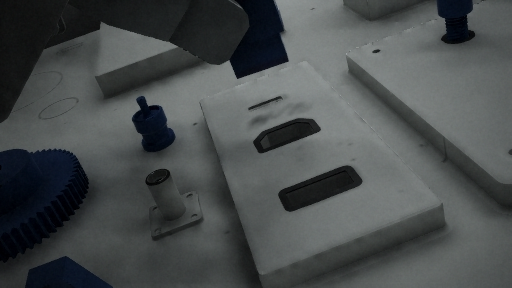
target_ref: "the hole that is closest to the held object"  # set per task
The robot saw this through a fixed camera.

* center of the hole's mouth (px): (285, 133)
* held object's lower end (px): (262, 65)
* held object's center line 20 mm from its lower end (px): (241, 9)
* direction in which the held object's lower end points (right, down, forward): [0.33, 0.80, 0.50]
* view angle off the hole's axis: 60 degrees
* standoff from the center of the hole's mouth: 26.1 mm
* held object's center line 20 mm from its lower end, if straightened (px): (244, 8)
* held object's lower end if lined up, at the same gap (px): (264, 67)
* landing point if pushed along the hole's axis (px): (282, 131)
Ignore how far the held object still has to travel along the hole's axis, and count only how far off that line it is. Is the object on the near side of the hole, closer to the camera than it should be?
No
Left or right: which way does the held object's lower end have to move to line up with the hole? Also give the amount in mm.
right, 0.6 mm
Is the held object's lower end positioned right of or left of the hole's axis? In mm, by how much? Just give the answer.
left, 0.6 mm
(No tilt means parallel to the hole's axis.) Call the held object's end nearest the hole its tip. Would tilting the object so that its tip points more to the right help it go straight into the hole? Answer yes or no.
no
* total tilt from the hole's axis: 3 degrees
